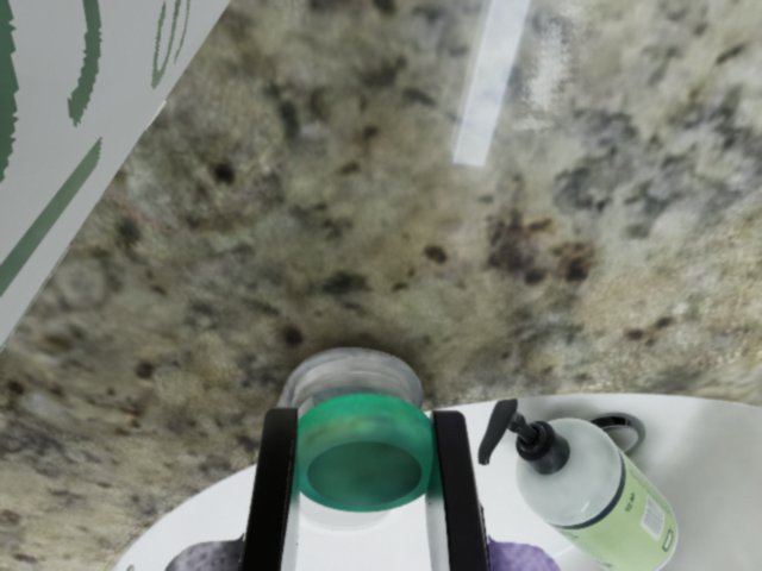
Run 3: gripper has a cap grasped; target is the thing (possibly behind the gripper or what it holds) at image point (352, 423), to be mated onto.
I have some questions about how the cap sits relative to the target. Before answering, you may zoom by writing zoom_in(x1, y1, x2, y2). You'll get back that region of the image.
zoom_in(280, 270, 510, 500)
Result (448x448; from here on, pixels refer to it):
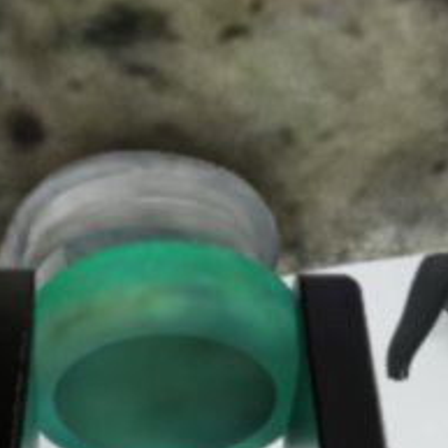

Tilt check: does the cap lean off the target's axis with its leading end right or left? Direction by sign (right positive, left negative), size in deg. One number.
-1

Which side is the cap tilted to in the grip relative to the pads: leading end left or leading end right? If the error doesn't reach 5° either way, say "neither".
neither

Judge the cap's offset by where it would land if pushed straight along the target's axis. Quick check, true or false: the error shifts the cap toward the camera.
False

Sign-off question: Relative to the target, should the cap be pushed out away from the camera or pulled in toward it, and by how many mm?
In toward the camera, 2 mm

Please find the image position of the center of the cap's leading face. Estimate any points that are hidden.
(165, 328)

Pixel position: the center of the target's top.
(141, 299)

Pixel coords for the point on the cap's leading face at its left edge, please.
(26, 328)

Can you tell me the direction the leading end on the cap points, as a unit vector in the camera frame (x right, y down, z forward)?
[-0.03, -0.64, 0.77]

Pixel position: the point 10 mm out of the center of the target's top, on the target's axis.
(139, 376)

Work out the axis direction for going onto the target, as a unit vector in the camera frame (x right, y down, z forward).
[-0.02, -0.63, 0.77]

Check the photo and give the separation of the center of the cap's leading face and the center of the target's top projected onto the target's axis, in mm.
3

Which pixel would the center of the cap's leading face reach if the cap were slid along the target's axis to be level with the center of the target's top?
(165, 309)

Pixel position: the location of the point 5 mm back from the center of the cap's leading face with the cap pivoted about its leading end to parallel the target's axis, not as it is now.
(164, 367)

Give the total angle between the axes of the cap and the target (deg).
1
